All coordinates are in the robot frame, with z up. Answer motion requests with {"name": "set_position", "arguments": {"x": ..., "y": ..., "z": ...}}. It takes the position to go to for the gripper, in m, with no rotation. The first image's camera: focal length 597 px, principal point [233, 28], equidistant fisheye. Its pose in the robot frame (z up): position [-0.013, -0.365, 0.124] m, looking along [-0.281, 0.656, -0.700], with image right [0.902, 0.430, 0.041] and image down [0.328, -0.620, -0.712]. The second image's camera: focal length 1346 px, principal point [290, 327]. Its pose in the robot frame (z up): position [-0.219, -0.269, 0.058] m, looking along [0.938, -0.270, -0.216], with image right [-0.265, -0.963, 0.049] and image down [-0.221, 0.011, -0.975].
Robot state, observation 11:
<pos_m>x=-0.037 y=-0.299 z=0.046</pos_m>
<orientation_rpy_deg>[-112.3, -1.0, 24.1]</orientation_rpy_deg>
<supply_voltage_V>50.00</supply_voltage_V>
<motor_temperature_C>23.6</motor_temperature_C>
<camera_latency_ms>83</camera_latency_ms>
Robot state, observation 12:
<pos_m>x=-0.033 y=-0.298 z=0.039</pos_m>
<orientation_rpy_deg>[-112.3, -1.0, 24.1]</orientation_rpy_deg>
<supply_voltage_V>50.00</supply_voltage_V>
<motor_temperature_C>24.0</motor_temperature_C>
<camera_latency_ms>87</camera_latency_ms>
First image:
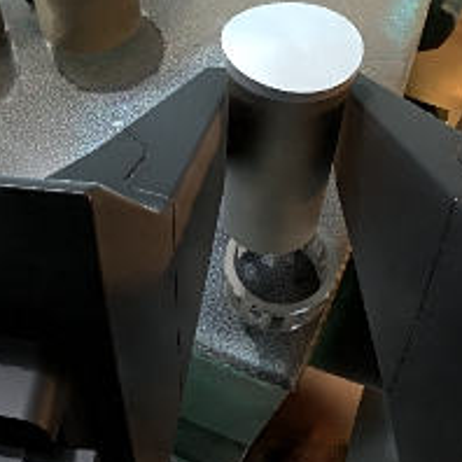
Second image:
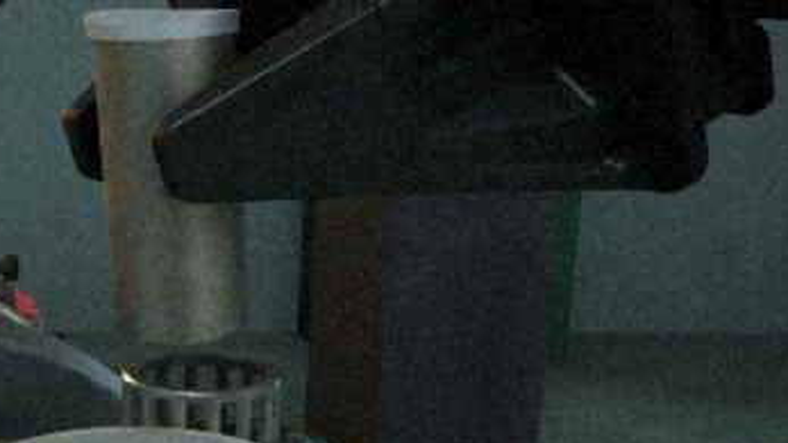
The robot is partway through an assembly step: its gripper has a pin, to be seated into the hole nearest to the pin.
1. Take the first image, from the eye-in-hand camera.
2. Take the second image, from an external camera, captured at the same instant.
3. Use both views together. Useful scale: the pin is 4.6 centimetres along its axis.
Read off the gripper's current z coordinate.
0.039
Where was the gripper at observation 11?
x=-0.037 y=-0.299 z=0.046
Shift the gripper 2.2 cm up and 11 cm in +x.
{"name": "set_position", "arguments": {"x": 0.077, "y": -0.298, "z": 0.061}}
